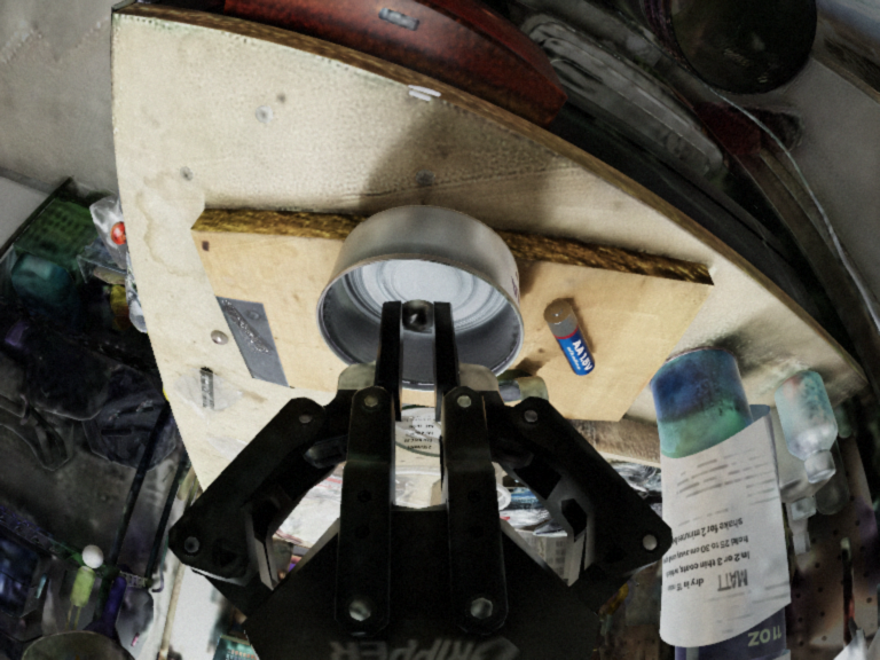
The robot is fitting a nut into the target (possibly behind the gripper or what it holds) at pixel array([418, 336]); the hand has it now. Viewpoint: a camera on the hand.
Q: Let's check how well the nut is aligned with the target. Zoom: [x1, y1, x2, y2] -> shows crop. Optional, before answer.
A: [230, 20, 690, 480]
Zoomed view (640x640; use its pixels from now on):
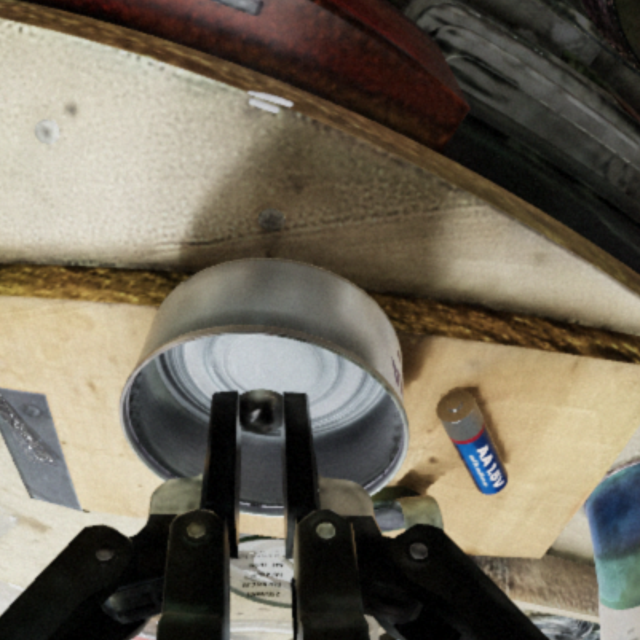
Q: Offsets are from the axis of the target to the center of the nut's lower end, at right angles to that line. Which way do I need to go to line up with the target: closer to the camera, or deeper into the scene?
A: Deeper into the scene.
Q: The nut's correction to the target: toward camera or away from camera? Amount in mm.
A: Away from camera, 20.8 mm.
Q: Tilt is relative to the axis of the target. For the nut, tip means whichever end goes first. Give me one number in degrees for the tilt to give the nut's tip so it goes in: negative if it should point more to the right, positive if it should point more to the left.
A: -6°
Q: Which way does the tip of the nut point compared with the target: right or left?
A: Left
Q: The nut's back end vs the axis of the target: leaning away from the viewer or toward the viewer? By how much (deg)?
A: 2° toward
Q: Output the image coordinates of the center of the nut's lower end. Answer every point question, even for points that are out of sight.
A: [261, 407]
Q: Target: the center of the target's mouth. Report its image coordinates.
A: [261, 440]
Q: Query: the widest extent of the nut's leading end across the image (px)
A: 58
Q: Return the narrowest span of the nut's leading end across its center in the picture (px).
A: 38
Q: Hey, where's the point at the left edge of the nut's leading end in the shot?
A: [232, 405]
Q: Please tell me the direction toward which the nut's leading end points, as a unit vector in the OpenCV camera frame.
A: [-0.03, -0.77, 0.64]
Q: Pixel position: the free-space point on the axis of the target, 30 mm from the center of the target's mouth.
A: [248, 529]
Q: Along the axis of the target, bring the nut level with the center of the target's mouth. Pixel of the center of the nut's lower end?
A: [263, 393]
